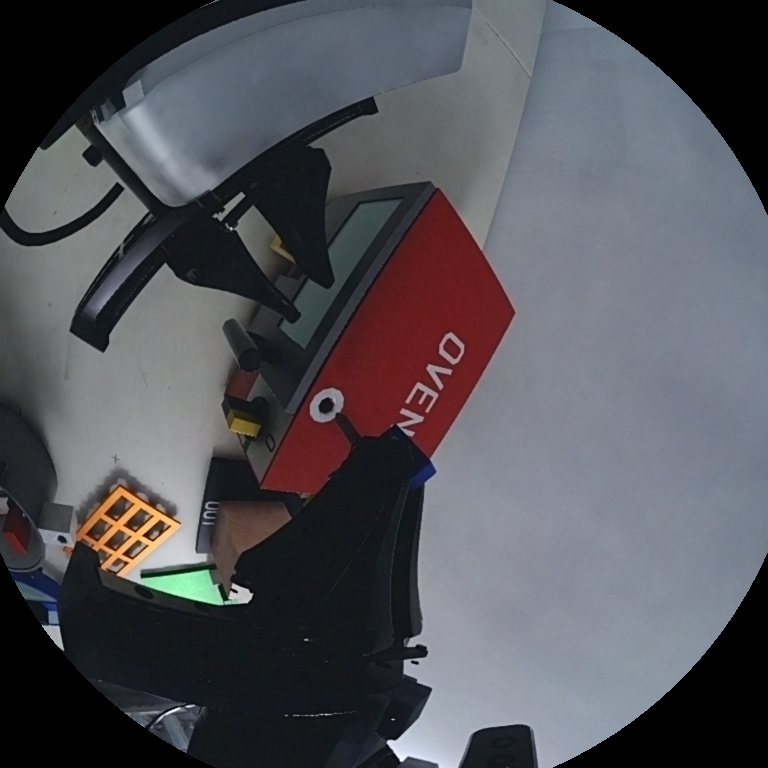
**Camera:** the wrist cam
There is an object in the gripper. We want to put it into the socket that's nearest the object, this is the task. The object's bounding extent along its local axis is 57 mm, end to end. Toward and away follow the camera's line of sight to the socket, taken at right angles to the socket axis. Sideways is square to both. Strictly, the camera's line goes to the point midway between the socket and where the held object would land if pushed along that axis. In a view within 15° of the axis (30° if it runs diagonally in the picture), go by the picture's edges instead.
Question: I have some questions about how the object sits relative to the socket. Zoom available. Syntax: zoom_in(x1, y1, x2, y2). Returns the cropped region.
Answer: zoom_in(290, 360, 390, 460)
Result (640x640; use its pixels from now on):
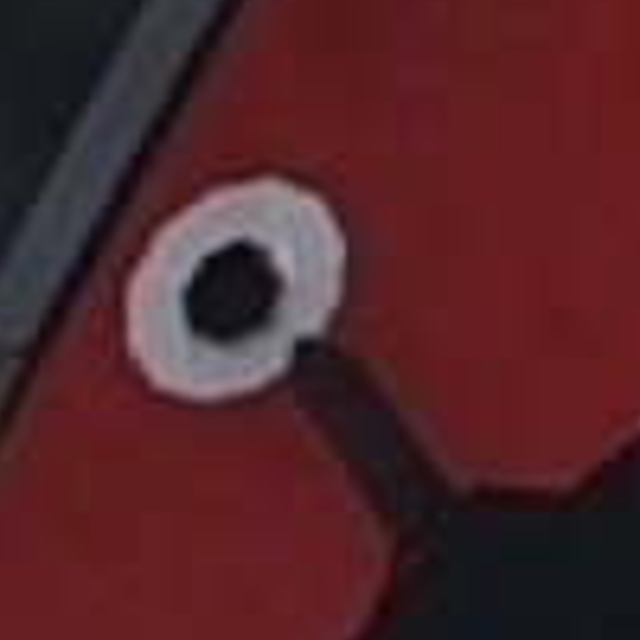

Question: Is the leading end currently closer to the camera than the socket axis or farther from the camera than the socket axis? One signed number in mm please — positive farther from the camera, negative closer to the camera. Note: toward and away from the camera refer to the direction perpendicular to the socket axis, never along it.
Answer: -0.4
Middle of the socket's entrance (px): x=237, y=292
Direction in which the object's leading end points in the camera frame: [-0.50, -0.47, 0.73]
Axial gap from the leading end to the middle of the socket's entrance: 10.3 mm
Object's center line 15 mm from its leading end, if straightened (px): x=402, y=445
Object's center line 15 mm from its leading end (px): x=381, y=458
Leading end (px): x=302, y=344

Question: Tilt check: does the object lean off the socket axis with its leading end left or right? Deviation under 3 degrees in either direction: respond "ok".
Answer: Right

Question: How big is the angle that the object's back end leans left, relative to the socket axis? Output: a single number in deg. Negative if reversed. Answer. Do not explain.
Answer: 6.9
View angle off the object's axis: 41.9 degrees
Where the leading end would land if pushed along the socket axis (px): x=242, y=283
